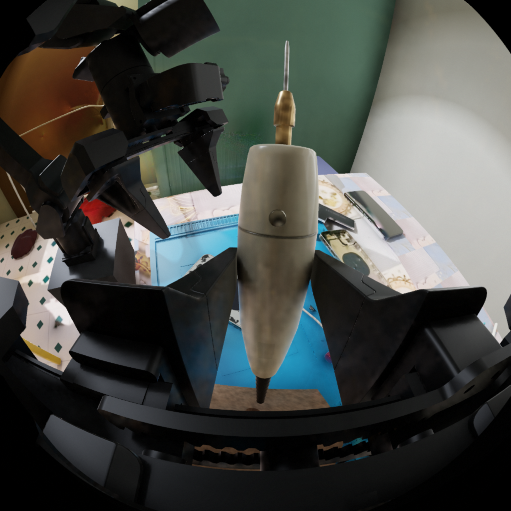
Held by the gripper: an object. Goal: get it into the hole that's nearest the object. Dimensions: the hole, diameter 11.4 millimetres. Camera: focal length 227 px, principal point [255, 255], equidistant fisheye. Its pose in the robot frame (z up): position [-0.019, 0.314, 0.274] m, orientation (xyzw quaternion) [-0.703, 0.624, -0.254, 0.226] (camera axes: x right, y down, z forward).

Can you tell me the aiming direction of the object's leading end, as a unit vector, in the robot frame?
[-0.48, -0.06, -0.88]
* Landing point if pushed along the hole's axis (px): [259, 407]

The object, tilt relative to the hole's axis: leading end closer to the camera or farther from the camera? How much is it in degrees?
27° farther

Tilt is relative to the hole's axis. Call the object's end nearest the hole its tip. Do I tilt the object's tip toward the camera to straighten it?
Yes.
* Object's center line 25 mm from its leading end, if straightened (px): [264, 372]

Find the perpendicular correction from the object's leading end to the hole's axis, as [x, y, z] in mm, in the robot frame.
[-4.0, 5.0, 5.9]
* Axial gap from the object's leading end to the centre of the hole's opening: 7.1 mm
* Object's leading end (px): [260, 400]
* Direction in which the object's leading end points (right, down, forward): [-0.05, 0.93, 0.37]

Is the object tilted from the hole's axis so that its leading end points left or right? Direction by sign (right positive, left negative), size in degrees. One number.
1

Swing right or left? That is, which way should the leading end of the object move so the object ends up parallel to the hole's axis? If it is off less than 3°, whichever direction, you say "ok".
ok
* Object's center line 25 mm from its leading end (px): [262, 382]

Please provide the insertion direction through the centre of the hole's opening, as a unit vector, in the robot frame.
[-0.83, 0.00, -0.56]
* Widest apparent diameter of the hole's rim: 15 px
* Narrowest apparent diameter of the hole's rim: 8 px

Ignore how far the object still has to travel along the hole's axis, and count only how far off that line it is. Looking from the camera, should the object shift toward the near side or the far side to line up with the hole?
Near side
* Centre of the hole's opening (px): [252, 411]
